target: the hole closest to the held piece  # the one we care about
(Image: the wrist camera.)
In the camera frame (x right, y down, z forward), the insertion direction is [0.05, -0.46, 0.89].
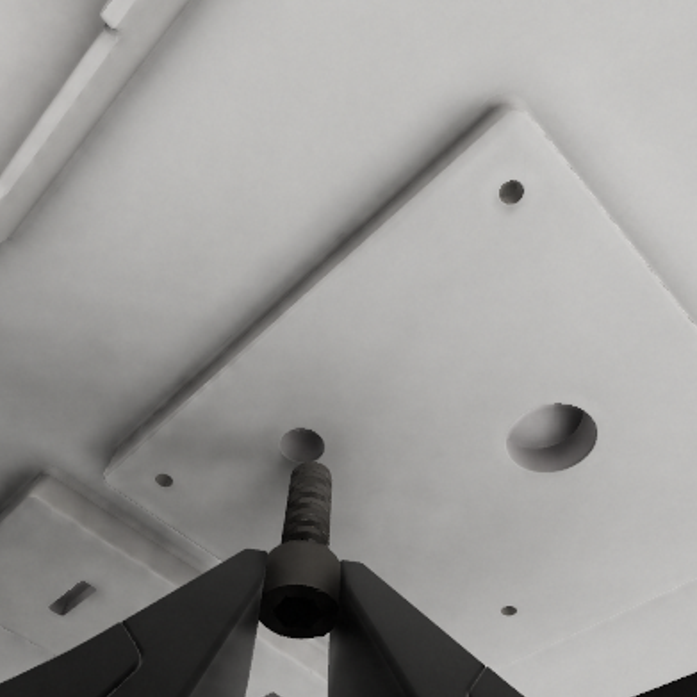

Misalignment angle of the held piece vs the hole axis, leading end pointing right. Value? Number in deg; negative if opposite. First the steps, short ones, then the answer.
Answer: Leading end at [311, 477]
20 mm back along its center line: [302, 565]
If it were straight, that would be at [301, 567]
The difference has a component of 1.5 px right
At about 6.13 px/mm, that's 1.5 / 6.13 = 0.2 mm
Its rear end leans asin(0.2 / 20) = 1° that way, so its leading end points left
=> -1
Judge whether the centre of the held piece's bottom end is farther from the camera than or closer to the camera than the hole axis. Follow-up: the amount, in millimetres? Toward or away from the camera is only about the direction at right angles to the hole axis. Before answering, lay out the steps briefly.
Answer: Leading end at [311, 477], hole at [302, 446]
Gap along the axis ≈ 5.5 mm
Pushed straight in, it lands at [313, 458]
Its miss has a component of 10.0 px farther from the camera
Scale that way ≈ 3.74 px/mm
Offset = 10.0 / 3.74 = 2.7 mm
=> Farther, 2.7 mm
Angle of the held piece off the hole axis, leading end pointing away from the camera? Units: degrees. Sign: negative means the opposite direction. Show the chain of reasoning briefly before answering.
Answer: If it were straight, the held piece would be seen about 45° from end-on
It's seen about 43° from end-on
Its rear end leans 45 - 43 = 2° closer to the camera, so its leading end points farther from the camera
=> 2
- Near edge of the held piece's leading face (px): [313, 461]
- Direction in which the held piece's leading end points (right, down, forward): [0.03, -0.44, 0.90]
